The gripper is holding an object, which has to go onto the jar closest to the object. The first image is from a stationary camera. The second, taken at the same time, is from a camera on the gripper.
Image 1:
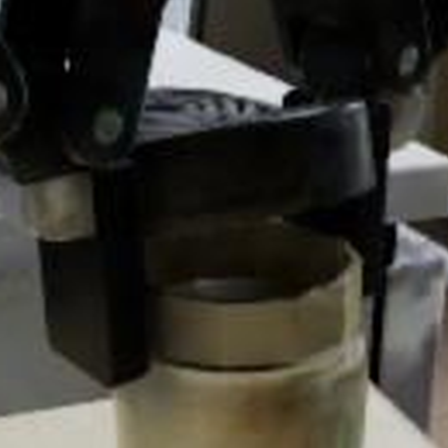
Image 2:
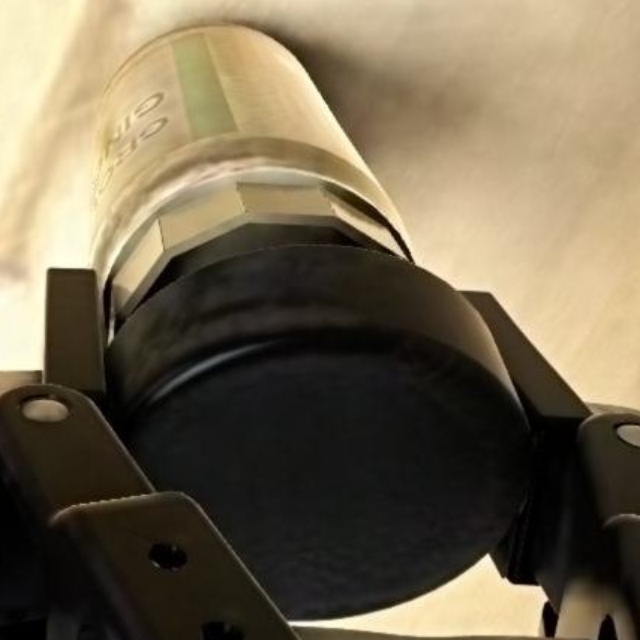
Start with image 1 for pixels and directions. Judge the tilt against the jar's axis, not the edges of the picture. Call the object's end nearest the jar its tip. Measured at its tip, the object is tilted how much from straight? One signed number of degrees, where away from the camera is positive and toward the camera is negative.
-11.1°
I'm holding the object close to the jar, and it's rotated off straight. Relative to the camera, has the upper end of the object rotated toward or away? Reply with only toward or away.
away
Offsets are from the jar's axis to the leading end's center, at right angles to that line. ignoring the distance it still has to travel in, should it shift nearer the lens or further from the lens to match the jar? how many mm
further from the lens, 1 mm
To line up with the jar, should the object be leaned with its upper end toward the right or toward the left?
Its upper end should be leaned toward the right.
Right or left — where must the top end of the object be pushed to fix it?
It must be pushed to the right.
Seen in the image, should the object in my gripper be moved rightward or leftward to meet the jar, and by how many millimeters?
Rightward, 1 mm
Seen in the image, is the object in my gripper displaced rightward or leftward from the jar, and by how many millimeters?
Leftward, 1 mm
